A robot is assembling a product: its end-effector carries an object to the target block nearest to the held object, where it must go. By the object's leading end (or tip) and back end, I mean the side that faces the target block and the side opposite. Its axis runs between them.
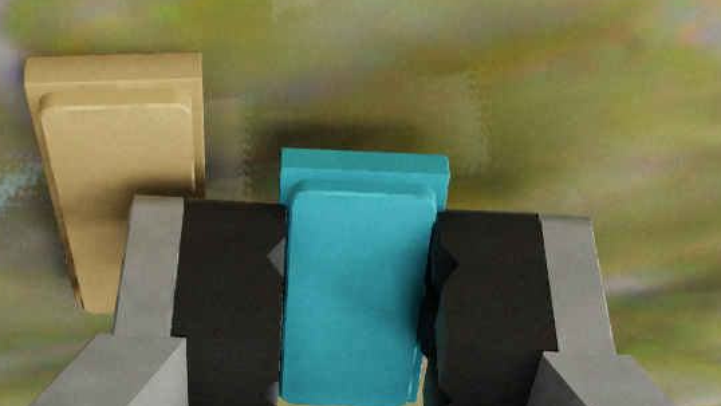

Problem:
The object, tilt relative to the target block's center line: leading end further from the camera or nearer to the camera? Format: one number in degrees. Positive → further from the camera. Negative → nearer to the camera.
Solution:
21

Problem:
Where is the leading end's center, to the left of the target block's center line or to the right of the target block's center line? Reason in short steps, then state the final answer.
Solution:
Leading end at [352, 272], target block at [130, 224]
Gap along the axis ≈ 6.6 mm
Pushed straight on, it lands at [347, 214]
Its miss has a component of 217.2 px to the right
Scale that way ≈ 9.66 px/mm
Offset = 217.2 / 9.66 = 22.5 mm
So: right

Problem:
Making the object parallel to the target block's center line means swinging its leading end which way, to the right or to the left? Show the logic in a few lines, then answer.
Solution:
Leading end at [352, 272]
10 mm back along its center line: [354, 345]
If it were straight, that would be at [361, 365]
The difference has a component of 8.5 px to the left
At about 10.33 px/mm, that's 8.5 / 10.33 = 0.8 mm
Its back end leans asin(0.8 / 10) = 5° that way, so its leading end points to the right
So: left

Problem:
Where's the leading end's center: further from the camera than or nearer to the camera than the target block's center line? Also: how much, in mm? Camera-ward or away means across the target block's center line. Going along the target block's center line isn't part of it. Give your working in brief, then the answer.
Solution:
Leading end at [352, 272], target block at [130, 224]
Gap along the axis ≈ 6.6 mm
Pushed straight on, it lands at [347, 214]
Its miss has a component of 1.0 px further from the camera
Scale that way ≈ 4.39 px/mm
Offset = 1.0 / 4.39 = 0.2 mm
So: further, 0.2 mm

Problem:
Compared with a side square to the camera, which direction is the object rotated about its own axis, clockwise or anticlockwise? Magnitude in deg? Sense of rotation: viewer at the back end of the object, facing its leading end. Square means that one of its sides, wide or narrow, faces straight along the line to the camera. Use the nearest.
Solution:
clockwise, 5°

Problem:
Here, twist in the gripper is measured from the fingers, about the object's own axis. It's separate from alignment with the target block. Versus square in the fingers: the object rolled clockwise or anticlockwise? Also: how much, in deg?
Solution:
0°

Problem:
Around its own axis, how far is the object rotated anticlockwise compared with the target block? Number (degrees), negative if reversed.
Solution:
-1

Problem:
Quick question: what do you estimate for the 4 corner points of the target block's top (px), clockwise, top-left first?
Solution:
[33, 109], [192, 104], [202, 309], [83, 315]

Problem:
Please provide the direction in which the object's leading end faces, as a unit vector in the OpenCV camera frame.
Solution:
[0.01, -0.59, 0.81]

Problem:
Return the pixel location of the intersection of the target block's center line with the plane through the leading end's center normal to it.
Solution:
[130, 283]
